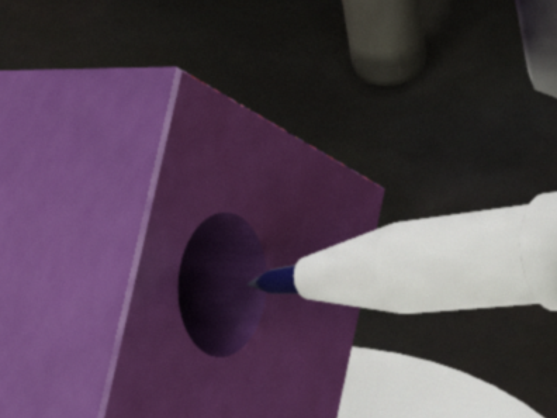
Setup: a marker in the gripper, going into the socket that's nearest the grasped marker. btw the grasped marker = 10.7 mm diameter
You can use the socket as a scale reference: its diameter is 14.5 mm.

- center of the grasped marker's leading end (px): (246, 284)
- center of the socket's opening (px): (223, 284)
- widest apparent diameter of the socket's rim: 145 px
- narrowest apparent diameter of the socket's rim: 89 px
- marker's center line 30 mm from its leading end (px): (513, 255)
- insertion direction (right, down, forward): [-0.72, -0.05, 0.70]
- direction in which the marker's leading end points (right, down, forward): [-0.73, 0.08, 0.68]
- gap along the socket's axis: 3.0 mm
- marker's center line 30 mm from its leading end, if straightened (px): (510, 298)
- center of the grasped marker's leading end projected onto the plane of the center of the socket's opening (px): (221, 283)
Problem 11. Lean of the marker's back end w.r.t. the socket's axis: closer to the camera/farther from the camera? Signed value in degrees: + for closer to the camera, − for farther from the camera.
-1
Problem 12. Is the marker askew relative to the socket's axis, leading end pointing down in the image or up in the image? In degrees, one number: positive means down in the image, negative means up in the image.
+8
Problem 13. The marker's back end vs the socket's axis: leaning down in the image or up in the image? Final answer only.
up
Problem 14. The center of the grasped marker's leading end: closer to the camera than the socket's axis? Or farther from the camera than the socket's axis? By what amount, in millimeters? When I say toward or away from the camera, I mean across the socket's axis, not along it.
closer, 0.2 mm
